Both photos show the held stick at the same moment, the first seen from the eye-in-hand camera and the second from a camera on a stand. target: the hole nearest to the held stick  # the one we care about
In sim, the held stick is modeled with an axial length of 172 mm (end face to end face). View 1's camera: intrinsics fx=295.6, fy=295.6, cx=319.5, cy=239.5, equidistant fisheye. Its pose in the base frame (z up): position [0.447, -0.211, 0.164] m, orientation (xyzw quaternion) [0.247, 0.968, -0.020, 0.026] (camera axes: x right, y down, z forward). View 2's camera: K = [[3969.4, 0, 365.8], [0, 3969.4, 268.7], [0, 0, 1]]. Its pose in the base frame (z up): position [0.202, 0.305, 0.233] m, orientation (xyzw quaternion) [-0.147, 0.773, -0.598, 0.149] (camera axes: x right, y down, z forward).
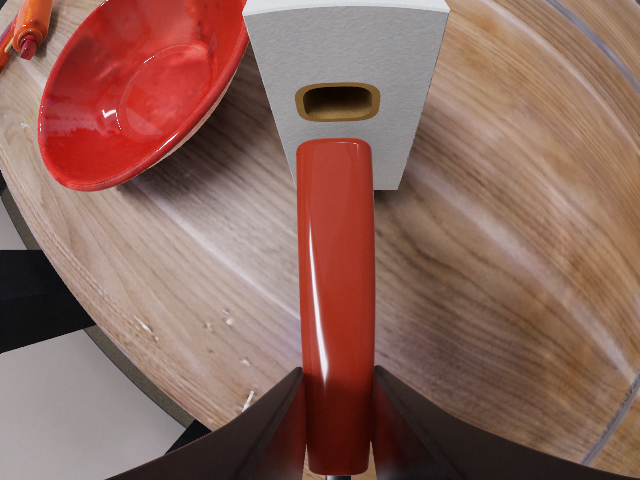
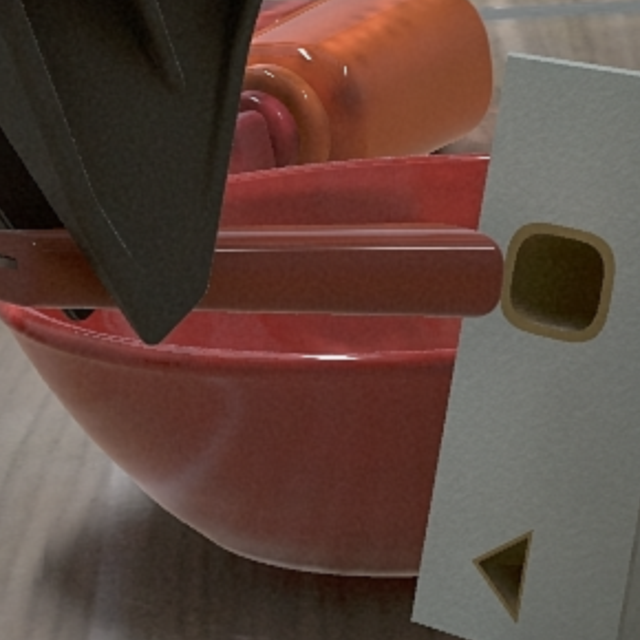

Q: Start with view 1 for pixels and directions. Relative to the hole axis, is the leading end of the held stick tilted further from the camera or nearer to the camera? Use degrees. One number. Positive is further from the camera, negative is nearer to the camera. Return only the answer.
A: -6
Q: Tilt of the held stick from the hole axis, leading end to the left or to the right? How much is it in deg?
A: 1 degree left
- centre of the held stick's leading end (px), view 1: (333, 144)
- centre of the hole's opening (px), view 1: (337, 103)
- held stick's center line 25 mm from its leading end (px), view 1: (336, 232)
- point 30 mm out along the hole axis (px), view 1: (340, 188)
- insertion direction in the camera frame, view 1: [0.01, -0.95, 0.31]
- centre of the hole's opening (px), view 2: (556, 282)
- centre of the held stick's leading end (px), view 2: (473, 270)
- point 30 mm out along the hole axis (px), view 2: (409, 262)
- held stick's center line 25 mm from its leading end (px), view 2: (345, 271)
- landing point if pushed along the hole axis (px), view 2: (550, 280)
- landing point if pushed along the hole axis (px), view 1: (332, 103)
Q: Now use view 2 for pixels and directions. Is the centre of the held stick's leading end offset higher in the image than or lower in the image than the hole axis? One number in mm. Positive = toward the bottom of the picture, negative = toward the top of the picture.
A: 0
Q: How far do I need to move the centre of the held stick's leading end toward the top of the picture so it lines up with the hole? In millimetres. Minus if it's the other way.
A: 0
